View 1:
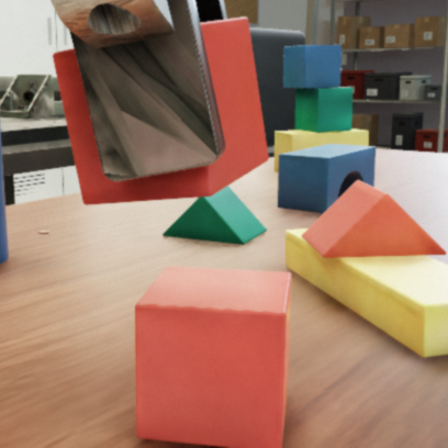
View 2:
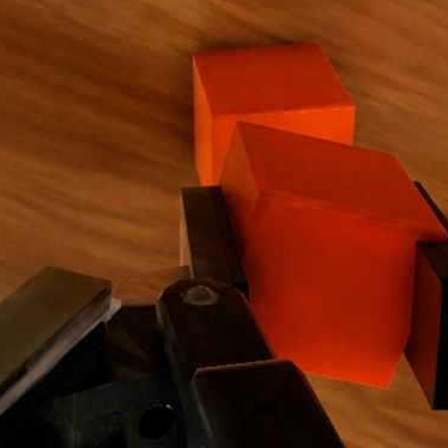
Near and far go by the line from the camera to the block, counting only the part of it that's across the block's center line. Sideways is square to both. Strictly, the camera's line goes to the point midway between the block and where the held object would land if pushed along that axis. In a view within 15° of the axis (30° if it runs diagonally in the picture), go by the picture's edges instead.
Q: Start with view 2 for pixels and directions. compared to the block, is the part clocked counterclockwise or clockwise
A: clockwise

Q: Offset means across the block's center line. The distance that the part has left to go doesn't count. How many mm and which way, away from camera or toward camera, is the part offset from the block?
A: 8.2 mm toward the camera.

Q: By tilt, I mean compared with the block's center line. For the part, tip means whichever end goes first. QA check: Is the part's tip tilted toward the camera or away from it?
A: The tip is tilted 10° away from the camera.
